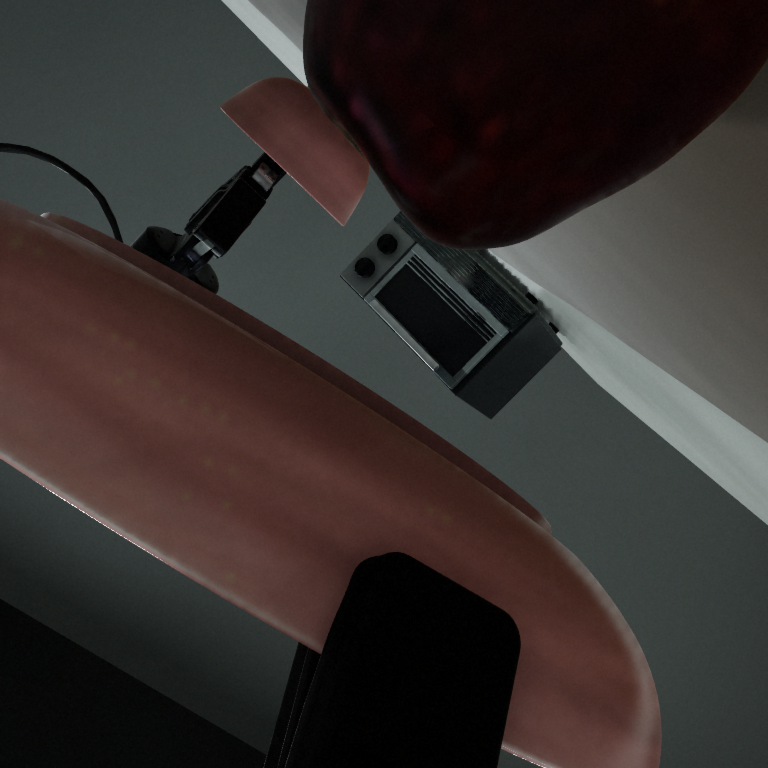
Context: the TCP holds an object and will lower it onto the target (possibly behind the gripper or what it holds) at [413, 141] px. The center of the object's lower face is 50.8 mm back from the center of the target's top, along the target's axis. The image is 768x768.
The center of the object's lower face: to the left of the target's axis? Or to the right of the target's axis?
Right
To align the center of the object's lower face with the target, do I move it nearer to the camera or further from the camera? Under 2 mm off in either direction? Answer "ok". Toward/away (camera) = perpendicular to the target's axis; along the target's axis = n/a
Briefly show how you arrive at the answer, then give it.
Leading end at (300, 381), target at (413, 141)
Gap along the axis ≈ 50.8 mm
Pushed straight on, it lands at (467, 207)
Its miss has a component of 8.4 px further from the camera
Scale that way ≈ 0.46 px/mm
Offset = 8.4 / 0.46 = 18.3 mm
Final answer: Nearer
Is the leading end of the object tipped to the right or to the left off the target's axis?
Left
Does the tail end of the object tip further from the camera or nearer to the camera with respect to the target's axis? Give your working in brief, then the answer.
If it were straight, the object would be seen about 100° from end-on
It's seen about 85° from end-on
Its tail end leans 100 - 85 = 15° nearer to the camera, so its leading end points further from the camera
Final answer: Nearer
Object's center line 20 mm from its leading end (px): (250, 460)
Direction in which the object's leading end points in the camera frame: [0.52, -0.84, 0.12]
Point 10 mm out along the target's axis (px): (376, 181)
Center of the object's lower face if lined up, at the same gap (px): (229, 337)
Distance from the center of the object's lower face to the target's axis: 24.6 mm
